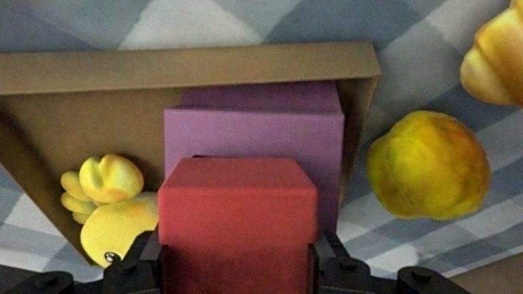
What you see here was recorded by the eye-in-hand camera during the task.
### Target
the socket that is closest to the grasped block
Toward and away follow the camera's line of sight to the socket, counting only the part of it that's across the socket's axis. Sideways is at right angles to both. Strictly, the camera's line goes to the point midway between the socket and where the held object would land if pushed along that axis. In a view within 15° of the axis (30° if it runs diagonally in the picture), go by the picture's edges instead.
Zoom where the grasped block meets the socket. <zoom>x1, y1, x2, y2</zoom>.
<zoom>140, 94, 340, 294</zoom>
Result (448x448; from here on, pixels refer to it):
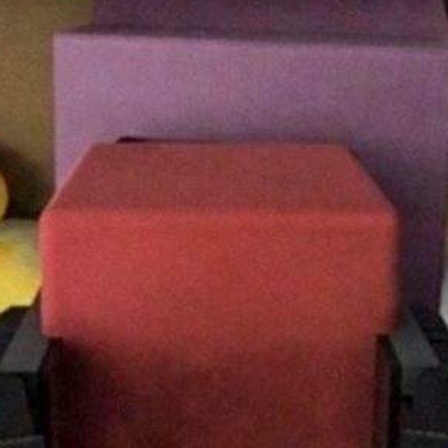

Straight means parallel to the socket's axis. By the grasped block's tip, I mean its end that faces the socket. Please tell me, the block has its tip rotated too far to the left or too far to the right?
Too far to the left.

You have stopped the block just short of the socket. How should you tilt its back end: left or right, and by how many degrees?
Left, 9.9°

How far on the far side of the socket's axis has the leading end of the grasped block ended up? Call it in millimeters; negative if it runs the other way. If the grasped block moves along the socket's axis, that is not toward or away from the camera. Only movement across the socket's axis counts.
-4

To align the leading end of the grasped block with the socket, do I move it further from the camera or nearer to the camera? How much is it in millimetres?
Further, 4 mm

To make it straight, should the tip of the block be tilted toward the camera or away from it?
The tip should be tilted 6.0° toward the camera.

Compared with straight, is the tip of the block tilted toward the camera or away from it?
The tip is tilted 6.0° away from the camera.

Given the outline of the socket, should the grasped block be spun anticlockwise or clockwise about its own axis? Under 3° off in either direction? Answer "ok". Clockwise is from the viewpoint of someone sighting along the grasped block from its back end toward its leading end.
ok

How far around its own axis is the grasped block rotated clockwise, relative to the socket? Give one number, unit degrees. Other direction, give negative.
-0.5

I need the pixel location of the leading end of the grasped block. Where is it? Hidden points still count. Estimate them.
(217, 268)

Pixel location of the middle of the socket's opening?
(231, 261)

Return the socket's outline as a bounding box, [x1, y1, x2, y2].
[114, 135, 357, 384]

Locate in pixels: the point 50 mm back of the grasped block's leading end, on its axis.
(220, 387)

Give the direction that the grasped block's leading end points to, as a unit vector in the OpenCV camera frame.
[-0.07, -0.18, 0.98]

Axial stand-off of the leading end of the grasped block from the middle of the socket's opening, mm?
16 mm

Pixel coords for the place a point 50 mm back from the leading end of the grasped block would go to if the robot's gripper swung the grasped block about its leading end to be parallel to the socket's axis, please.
(149, 390)

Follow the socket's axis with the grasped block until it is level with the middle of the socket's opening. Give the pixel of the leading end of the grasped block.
(231, 242)
